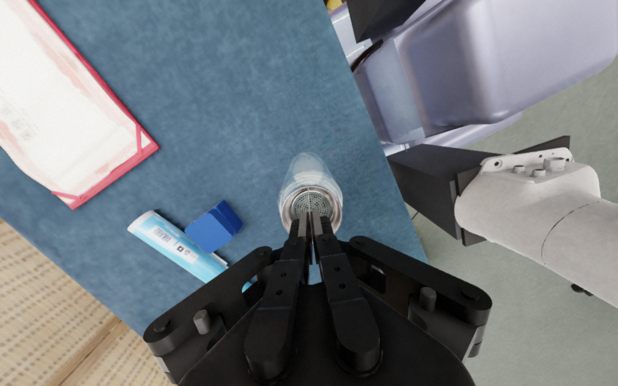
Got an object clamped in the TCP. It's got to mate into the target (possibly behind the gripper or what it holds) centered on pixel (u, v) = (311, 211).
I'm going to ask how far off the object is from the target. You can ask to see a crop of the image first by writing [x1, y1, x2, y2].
[260, 140, 360, 240]
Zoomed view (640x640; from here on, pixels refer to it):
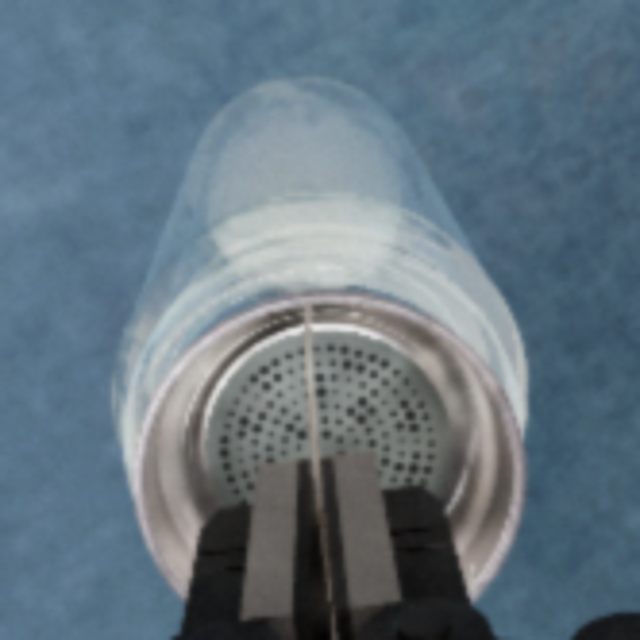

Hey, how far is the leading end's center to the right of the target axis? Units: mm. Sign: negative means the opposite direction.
0

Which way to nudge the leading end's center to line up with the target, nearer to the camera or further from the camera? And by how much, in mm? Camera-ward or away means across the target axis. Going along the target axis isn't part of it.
Further, 3 mm

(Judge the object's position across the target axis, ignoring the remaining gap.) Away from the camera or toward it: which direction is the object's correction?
Away from the camera.

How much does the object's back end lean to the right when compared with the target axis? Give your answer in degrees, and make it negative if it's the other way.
-1.1

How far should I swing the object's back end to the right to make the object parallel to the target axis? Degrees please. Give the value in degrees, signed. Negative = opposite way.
1.1
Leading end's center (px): (327, 448)
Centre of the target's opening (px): (325, 454)
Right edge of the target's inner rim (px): (502, 436)
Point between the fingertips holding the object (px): (326, 552)
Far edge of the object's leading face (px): (341, 587)
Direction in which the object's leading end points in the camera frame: [0.00, -0.24, 0.97]
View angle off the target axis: 23.9°
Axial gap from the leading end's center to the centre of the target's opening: 4 mm
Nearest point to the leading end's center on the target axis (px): (326, 467)
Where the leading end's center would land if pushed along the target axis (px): (326, 436)
